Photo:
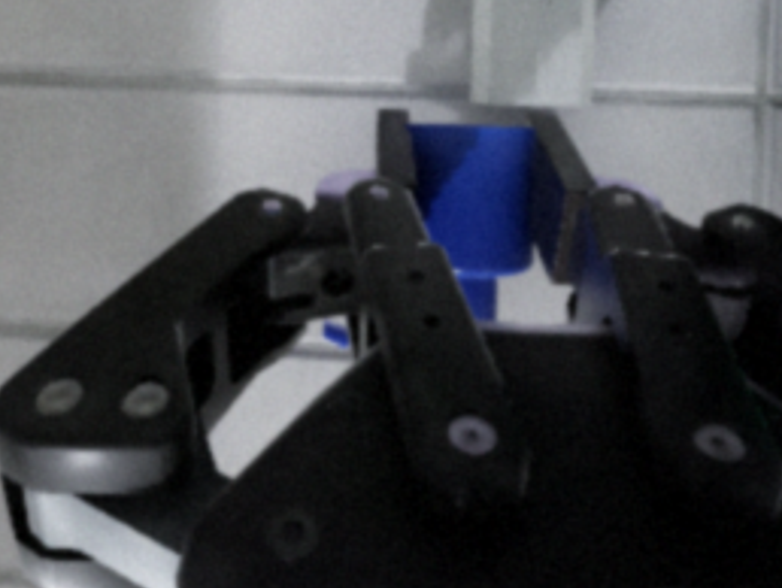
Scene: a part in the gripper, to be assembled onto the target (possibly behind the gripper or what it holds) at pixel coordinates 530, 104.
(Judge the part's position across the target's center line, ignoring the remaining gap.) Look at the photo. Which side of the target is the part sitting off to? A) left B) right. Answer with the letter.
A
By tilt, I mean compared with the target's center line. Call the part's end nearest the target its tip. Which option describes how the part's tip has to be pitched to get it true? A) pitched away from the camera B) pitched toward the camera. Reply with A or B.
B
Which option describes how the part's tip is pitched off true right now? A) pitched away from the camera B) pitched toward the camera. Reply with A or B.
A
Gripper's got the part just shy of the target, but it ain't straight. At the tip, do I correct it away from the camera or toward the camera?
Toward
